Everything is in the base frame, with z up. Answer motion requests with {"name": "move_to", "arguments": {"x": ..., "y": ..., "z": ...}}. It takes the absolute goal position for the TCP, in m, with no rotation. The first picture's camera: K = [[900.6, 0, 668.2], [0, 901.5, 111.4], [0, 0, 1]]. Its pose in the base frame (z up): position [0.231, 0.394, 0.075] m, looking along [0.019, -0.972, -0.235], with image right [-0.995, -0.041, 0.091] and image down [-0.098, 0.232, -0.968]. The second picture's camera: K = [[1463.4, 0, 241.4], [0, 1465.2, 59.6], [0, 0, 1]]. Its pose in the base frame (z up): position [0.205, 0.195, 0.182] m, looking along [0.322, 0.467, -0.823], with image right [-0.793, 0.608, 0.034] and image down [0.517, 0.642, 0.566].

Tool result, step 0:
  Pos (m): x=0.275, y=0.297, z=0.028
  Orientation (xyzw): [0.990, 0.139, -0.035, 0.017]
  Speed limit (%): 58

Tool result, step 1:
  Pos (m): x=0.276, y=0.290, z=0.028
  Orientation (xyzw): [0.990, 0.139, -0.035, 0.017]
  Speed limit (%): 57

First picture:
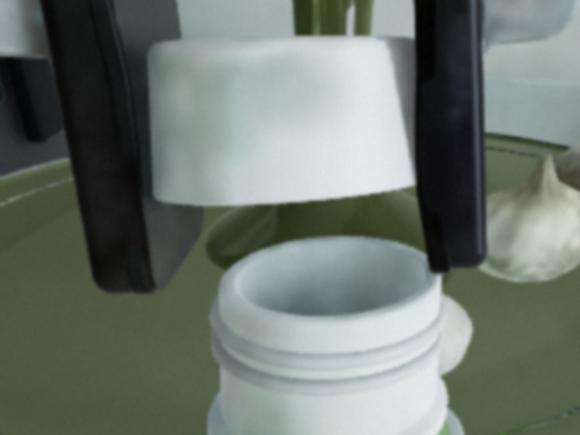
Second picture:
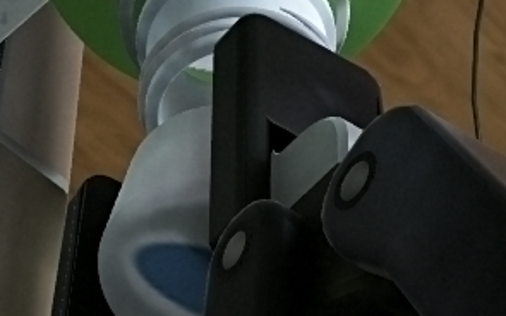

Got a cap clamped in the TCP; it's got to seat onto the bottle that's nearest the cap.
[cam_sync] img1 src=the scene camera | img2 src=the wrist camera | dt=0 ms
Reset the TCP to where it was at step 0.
{"name": "move_to", "arguments": {"x": 0.275, "y": 0.297, "z": 0.028}}
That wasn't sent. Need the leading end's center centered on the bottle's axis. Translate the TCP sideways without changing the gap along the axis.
{"name": "move_to", "arguments": {"x": 0.273, "y": 0.287, "z": 0.028}}
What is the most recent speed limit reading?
57%
